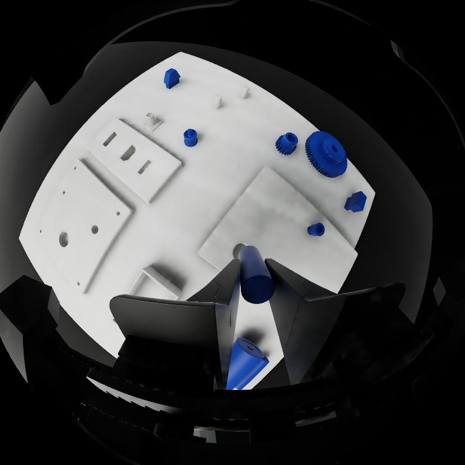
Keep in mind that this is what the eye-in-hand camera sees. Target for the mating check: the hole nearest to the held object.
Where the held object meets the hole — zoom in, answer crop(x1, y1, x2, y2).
crop(220, 210, 320, 310)
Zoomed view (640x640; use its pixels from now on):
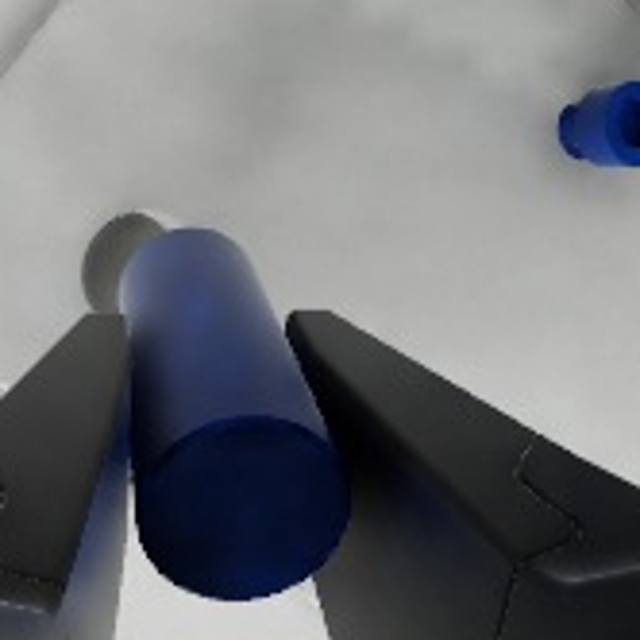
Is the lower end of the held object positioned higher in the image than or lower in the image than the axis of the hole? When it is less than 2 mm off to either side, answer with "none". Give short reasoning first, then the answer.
Leading end at (188, 293), hole at (144, 273)
Gap along the axis ≈ 25.0 mm
Pushed straight in, it lands at (143, 279)
Its miss has a component of 6.2 px down in the image
Scale that way ≈ 7.4 px/mm
Offset = 6.2 / 7.4 = 0.8 mm
=> none
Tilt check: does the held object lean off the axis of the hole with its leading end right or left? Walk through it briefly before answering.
Leading end at (188, 293)
30 mm back along its center line: (217, 406)
If it were straight, that would be at (272, 320)
The difference has a component of 49.3 px left
At about 10.86 px/mm, that's 49.3 / 10.86 = 4.5 mm
Its rear end leans asin(4.5 / 30) = 9° that way, so its leading end points right
=> right
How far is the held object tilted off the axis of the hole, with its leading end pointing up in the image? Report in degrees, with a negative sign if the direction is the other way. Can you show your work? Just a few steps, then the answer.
Leading end at (188, 293)
30 mm back along its center line: (217, 406)
If it were straight, that would be at (272, 320)
The difference has a component of 87.0 px down in the image
At about 11.26 px/mm, that's 87.0 / 11.26 = 7.7 mm
Its rear end leans asin(7.7 / 30) = 15° that way, so its leading end points up in the image
=> 15
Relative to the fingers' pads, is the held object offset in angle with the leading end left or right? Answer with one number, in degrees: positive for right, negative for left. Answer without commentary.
0
